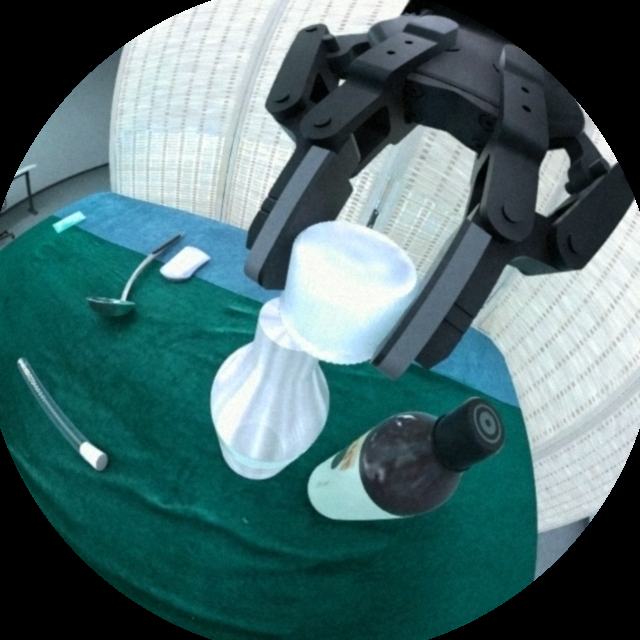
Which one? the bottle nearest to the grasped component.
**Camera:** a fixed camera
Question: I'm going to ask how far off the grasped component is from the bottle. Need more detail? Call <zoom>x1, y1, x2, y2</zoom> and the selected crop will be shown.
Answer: <zoom>160, 230, 410, 480</zoom>
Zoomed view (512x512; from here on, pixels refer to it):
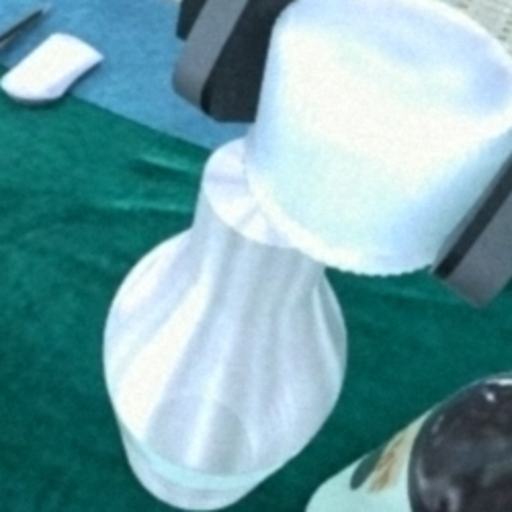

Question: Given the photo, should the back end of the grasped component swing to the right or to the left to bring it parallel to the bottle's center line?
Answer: Right

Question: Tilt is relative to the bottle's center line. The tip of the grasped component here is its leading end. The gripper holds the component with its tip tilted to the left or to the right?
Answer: The tip is tilted to the right.

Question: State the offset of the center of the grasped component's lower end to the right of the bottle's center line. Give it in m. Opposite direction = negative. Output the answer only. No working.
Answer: 0.011

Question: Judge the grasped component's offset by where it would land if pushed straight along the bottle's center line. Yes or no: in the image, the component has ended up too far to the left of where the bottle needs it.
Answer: No

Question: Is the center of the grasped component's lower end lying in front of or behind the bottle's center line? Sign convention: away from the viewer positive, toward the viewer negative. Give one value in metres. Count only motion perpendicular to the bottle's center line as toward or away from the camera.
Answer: -0.004

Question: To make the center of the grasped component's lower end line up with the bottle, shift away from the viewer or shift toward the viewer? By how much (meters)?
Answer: 0.004 m away

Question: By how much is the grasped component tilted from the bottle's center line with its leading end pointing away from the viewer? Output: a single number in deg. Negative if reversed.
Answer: 8

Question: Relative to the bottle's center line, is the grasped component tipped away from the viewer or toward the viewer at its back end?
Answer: Toward
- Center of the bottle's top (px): (279, 185)
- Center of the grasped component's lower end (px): (362, 168)
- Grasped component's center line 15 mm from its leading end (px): (394, 91)
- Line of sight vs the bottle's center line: 46 deg
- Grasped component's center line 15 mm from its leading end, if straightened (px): (403, 84)
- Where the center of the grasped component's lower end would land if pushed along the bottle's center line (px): (334, 226)
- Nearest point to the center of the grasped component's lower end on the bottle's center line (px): (300, 125)
